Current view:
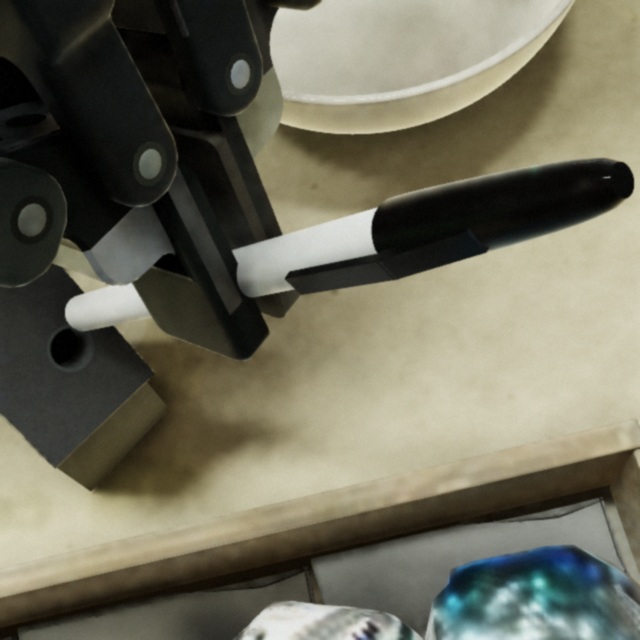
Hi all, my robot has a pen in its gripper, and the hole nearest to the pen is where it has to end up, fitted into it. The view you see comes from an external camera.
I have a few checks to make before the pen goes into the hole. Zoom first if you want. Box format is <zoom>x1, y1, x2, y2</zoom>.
<zoom>0, 200, 190, 390</zoom>
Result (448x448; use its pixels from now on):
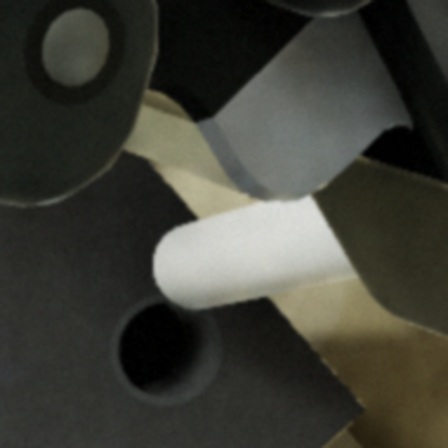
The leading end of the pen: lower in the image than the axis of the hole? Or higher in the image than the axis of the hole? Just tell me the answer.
higher
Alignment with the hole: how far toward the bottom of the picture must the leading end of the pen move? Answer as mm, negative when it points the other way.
8.4
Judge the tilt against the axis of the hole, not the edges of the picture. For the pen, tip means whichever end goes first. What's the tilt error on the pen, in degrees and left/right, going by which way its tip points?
5.6° left
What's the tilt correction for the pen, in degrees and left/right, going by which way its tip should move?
5.6° right
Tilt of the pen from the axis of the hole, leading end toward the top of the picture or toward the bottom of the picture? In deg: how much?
7.9 degrees down
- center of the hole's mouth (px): (167, 349)
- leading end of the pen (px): (189, 267)
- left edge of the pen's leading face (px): (148, 268)
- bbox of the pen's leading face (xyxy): [148, 225, 230, 310]
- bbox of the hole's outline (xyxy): [119, 302, 213, 396]
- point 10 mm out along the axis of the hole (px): (193, 358)
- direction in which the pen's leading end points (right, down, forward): [-0.56, 0.08, 0.82]
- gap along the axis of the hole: 7.4 mm
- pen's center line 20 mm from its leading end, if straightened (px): (250, 279)
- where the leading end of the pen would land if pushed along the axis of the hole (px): (170, 263)
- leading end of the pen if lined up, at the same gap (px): (186, 356)
